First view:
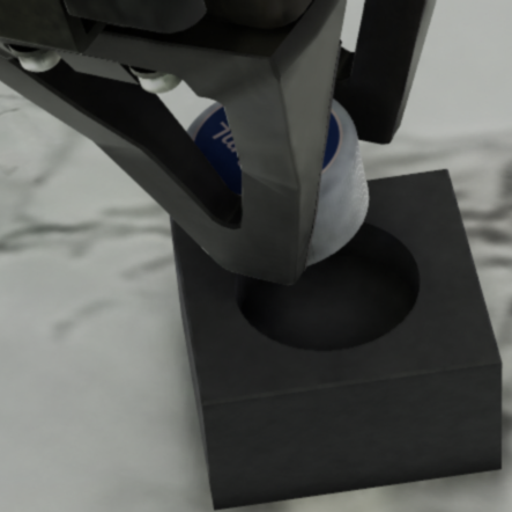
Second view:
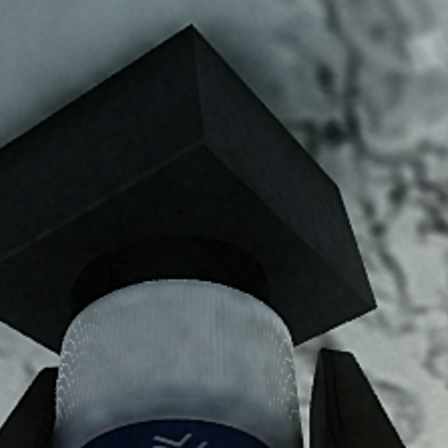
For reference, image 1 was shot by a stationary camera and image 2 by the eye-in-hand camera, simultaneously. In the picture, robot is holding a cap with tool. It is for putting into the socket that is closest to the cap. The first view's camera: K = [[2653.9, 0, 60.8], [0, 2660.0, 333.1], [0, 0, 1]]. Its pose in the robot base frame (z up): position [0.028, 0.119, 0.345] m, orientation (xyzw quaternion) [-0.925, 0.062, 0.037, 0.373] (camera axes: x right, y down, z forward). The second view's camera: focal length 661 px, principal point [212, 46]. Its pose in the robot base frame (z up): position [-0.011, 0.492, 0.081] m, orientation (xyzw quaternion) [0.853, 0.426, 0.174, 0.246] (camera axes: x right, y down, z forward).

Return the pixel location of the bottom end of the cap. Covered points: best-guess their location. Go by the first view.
[279, 207]

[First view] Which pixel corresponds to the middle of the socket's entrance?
[326, 282]

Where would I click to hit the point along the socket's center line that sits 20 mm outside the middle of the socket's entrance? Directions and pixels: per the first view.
[321, 198]

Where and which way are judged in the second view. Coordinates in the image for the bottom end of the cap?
[178, 355]

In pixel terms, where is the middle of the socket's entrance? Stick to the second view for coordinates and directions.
[171, 301]

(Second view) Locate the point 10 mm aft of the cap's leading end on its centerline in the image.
[176, 431]

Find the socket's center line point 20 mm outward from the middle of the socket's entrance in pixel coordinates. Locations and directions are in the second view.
[176, 433]

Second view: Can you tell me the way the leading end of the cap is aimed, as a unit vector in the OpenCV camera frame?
[-0.02, -0.52, 0.86]

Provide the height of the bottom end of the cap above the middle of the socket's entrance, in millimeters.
14.1

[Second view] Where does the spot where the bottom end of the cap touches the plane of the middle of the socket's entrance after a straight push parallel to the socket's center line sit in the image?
[174, 266]

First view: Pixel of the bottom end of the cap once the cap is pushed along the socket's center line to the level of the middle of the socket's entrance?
[283, 265]

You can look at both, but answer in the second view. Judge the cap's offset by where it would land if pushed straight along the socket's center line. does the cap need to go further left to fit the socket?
yes

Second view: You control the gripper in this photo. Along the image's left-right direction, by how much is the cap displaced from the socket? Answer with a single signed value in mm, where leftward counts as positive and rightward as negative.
-0.6 mm

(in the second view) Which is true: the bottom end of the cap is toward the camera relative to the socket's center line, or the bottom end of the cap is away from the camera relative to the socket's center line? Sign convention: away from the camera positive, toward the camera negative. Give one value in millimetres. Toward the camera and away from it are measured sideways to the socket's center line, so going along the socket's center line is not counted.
-8.6

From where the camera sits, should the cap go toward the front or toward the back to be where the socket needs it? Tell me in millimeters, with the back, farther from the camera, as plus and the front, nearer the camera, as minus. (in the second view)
+8.6 mm

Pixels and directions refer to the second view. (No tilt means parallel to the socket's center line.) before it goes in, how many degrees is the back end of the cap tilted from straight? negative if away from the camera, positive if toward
+4°

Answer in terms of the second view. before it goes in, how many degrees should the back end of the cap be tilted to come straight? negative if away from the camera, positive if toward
-4°

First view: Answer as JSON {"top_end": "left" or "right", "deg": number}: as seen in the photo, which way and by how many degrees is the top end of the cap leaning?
{"top_end": "left", "deg": 5}
